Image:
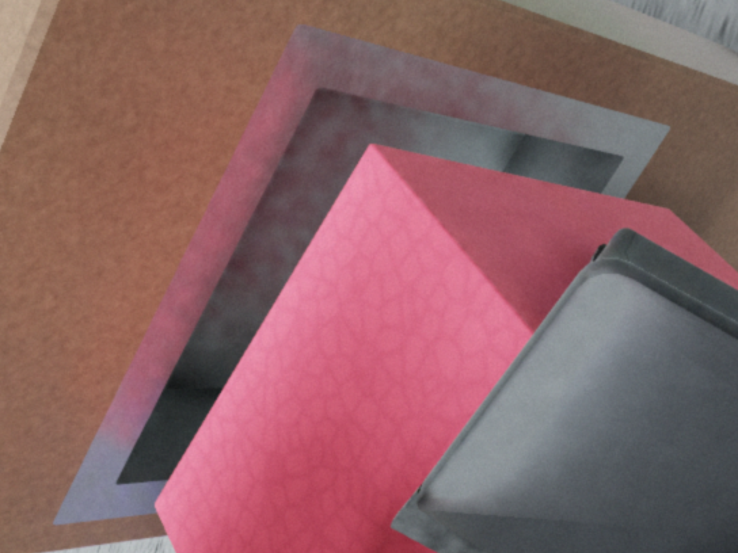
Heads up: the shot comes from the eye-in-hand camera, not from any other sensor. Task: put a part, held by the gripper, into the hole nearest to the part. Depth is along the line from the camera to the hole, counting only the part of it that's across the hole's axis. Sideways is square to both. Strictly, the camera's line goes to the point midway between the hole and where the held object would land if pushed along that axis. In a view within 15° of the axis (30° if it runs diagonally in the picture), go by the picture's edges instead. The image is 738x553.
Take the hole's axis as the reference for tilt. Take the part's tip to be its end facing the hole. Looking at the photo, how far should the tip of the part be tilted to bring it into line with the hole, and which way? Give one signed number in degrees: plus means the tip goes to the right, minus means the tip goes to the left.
-3.9°

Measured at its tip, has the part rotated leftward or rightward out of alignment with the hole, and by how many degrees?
Rightward, 3.9°
